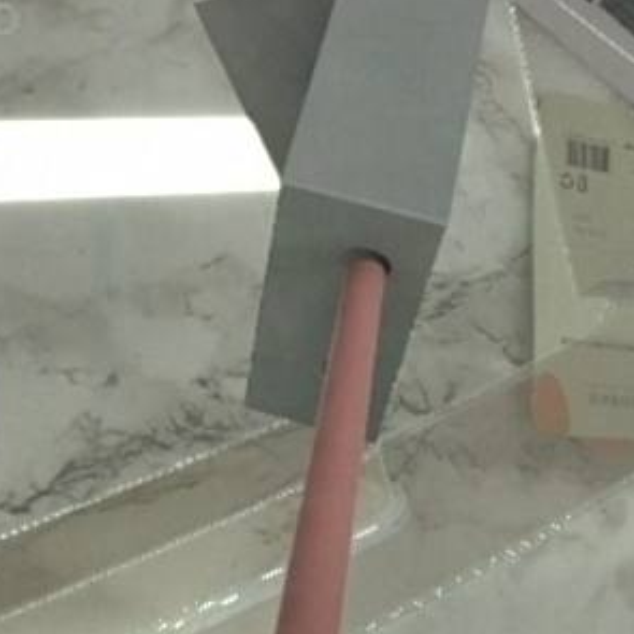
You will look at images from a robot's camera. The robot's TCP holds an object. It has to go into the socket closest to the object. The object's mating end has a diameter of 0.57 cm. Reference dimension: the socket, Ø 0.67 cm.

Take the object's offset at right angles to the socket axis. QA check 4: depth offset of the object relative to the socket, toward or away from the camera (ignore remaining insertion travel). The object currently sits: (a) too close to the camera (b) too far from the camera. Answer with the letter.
a

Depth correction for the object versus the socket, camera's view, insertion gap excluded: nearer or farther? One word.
farther

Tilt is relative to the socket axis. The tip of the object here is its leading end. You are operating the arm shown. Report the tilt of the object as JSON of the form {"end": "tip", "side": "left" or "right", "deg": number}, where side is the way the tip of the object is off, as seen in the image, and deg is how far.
{"end": "tip", "side": "left", "deg": 3}

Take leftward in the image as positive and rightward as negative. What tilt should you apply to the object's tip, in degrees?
-3°
